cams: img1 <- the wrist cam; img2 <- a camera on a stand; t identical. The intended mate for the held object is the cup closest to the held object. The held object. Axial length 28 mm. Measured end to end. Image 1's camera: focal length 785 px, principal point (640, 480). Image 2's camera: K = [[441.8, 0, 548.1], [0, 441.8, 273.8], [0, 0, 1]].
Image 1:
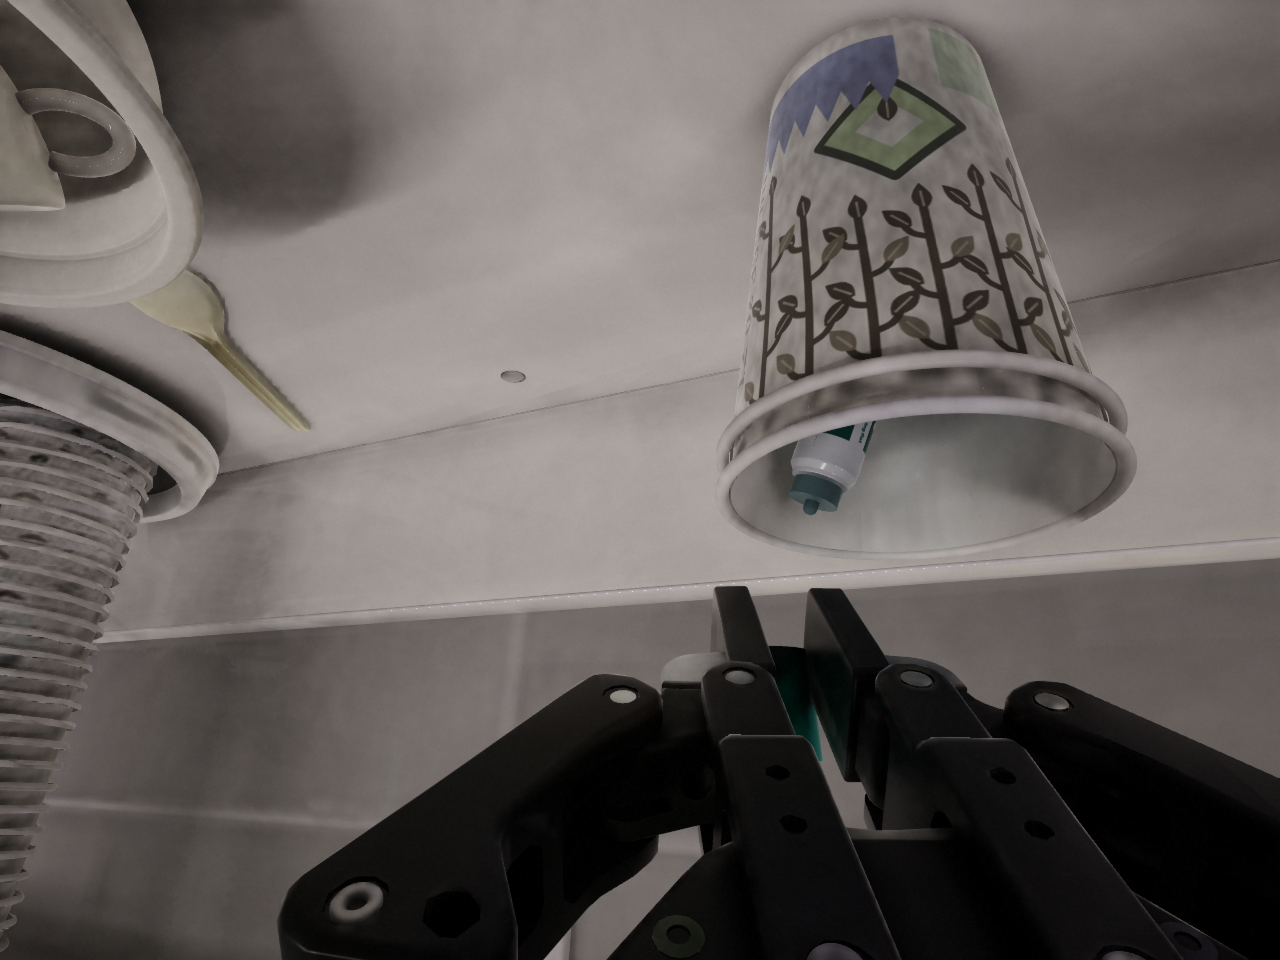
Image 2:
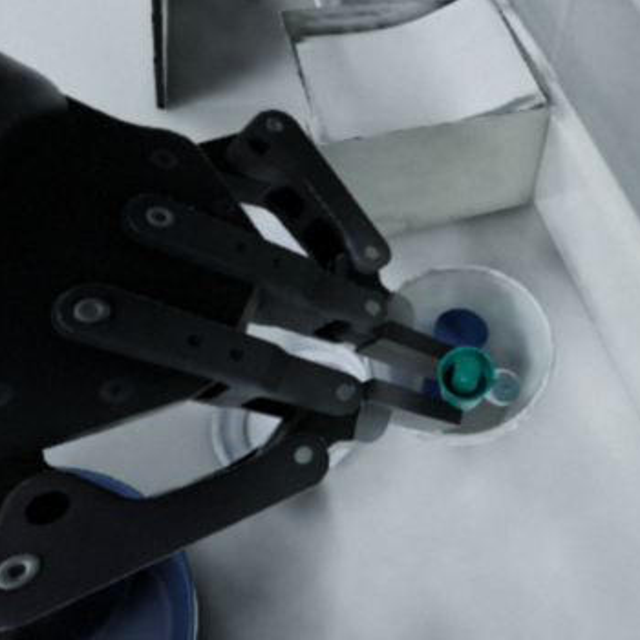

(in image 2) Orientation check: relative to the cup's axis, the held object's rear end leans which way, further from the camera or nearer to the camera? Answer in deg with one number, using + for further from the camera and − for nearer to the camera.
1
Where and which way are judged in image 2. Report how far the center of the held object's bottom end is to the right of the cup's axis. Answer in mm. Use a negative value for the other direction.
-0.7
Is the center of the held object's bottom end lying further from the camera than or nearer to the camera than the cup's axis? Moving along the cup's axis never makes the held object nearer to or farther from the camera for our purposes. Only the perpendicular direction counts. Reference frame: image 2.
Nearer
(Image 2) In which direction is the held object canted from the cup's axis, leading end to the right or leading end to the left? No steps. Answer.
Left
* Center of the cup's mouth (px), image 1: (909, 501)
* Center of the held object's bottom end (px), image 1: (773, 650)
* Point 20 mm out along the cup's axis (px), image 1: (917, 585)
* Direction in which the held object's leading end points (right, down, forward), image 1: [0.03, -0.94, 0.33]
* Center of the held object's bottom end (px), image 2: (462, 391)
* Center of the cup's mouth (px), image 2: (463, 344)
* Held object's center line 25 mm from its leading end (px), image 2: (467, 370)
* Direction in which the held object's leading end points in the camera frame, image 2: [-0.24, 0.49, 0.84]
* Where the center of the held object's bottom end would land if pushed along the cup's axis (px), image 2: (462, 410)
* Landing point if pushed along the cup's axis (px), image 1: (771, 501)
